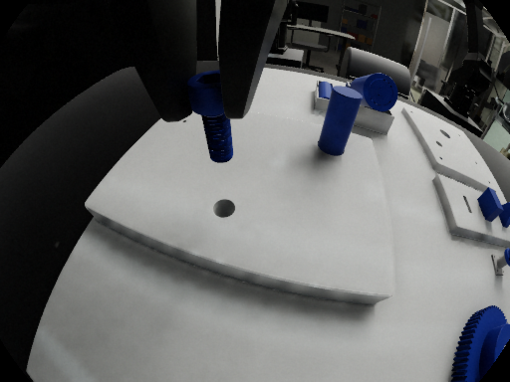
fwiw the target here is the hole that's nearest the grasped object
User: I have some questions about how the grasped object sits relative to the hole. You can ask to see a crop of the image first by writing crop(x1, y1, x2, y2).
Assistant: crop(100, 30, 330, 260)
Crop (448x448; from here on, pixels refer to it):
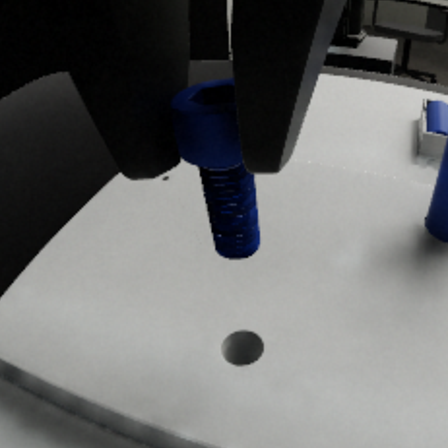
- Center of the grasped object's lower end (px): (238, 245)
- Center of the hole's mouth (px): (242, 347)
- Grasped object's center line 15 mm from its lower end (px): (227, 174)
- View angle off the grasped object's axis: 46°
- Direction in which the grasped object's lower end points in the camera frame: [-0.01, 0.58, 0.82]
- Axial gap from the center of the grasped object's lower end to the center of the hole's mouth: 2.37 cm
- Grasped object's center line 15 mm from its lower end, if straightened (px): (230, 170)
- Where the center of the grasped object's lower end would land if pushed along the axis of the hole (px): (248, 328)
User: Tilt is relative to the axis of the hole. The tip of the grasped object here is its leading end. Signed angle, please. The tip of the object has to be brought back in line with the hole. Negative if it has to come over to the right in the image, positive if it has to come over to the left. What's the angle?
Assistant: 2°
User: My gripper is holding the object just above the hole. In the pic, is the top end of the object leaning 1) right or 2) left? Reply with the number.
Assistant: 2
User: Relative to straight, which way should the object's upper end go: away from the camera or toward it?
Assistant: Its upper end should go away from the camera.
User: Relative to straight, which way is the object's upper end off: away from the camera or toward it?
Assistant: Its upper end is off toward the camera.
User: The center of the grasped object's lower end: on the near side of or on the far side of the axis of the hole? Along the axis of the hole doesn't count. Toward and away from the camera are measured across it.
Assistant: Far side
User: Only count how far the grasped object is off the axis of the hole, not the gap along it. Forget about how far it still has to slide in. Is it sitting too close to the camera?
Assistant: No
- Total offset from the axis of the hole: 0.53 cm
